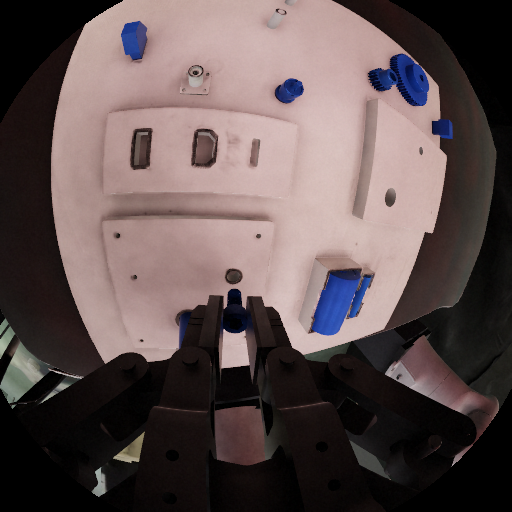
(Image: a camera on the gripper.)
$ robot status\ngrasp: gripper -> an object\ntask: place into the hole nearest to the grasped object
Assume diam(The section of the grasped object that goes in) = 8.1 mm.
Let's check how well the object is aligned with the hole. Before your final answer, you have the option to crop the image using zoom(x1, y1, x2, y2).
zoom(200, 250, 300, 350)
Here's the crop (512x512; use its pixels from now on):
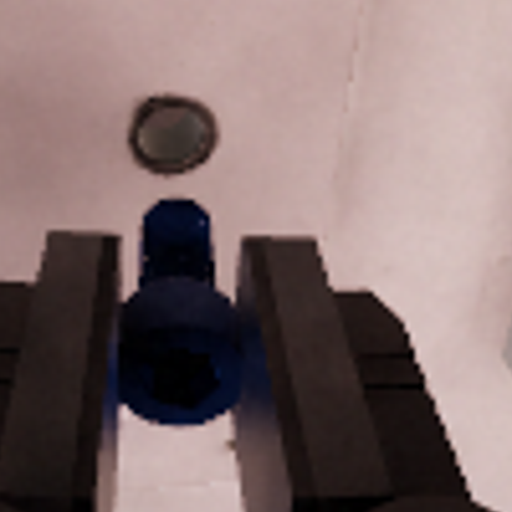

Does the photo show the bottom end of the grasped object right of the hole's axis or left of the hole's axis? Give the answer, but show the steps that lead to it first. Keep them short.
Leading end at (176, 225), hole at (171, 136)
Gap along the axis ≈ 20.3 mm
Pushed straight in, it lands at (149, 138)
Its miss has a component of 22.3 px left
Scale that way ≈ 7.53 px/mm
Offset = 22.3 / 7.53 = 3.0 mm
=> Left

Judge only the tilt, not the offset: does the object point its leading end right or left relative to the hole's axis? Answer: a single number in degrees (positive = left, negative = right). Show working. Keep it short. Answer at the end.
Leading end at (176, 225)
20 mm back along its center line: (178, 328)
If it were straight, that would be at (212, 337)
The difference has a component of 28.9 px left
At about 10.07 px/mm, that's 28.9 / 10.07 = 2.9 mm
Its rear end leans asin(2.9 / 20) = 8° that way, so its leading end points right
=> -8

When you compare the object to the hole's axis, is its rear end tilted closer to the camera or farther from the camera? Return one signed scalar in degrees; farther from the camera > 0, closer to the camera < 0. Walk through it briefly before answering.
Leading end at (176, 225)
20 mm back along its center line: (178, 328)
If it were straight, that would be at (212, 337)
The difference has a component of 17.1 px closer to the camera
At about 7.41 px/mm, that's 17.1 / 7.41 = 2.3 mm
Its rear end leans asin(2.3 / 20) = 7° that way, so its leading end points farther from the camera
=> -7

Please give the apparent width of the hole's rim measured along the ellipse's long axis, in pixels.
66 px

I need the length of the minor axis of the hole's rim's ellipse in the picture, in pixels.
56 px

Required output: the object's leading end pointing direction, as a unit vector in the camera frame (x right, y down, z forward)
[-0.11, -0.34, 0.93]
